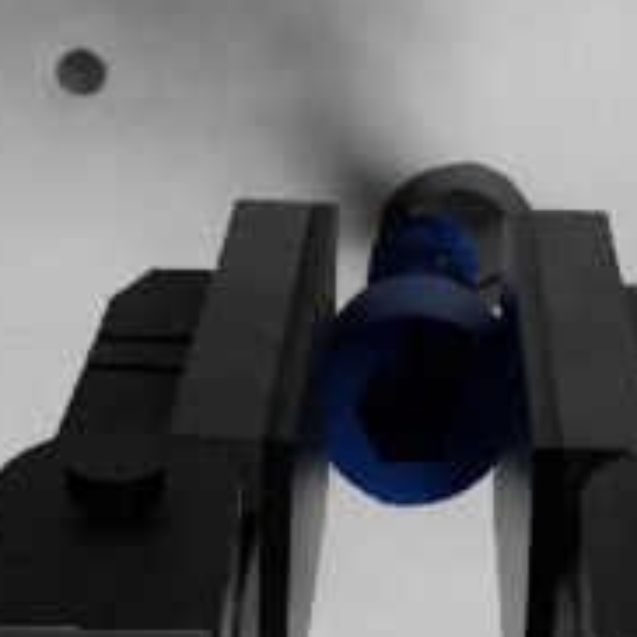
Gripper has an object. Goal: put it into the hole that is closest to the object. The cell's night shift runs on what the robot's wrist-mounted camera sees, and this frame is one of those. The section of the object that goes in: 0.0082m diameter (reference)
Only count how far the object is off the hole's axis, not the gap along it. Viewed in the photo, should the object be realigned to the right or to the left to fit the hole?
Right
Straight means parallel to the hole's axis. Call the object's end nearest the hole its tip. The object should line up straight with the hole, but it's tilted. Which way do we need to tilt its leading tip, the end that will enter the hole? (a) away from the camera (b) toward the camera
b
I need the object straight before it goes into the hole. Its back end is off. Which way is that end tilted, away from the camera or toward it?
Toward the camera.
